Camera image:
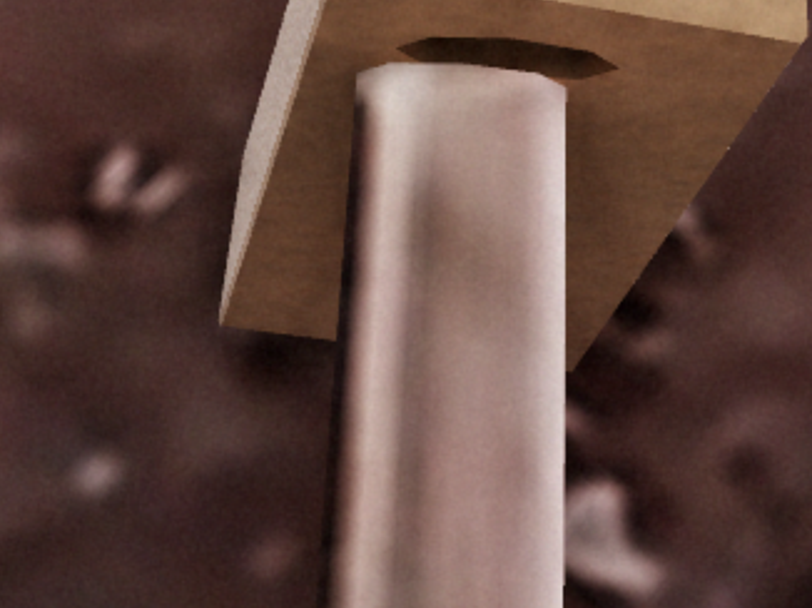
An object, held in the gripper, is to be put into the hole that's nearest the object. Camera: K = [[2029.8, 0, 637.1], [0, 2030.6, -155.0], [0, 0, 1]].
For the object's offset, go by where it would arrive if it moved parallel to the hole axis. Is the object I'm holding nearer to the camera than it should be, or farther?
It's farther than it should be.

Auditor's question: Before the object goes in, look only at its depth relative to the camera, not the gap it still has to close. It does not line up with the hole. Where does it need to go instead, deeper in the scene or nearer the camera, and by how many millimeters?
Nearer the camera, 2 mm

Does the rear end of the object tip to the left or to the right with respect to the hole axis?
Right

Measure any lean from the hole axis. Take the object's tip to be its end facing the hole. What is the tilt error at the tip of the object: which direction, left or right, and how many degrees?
Left, 2°
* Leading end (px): (462, 80)
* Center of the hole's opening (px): (507, 58)
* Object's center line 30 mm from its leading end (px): (443, 527)
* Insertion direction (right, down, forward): [0.02, -0.80, 0.60]
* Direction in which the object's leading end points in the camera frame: [-0.02, -0.79, 0.61]

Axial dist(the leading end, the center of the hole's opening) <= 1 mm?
Yes
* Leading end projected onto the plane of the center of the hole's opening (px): (462, 71)
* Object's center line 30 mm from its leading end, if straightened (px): (425, 530)
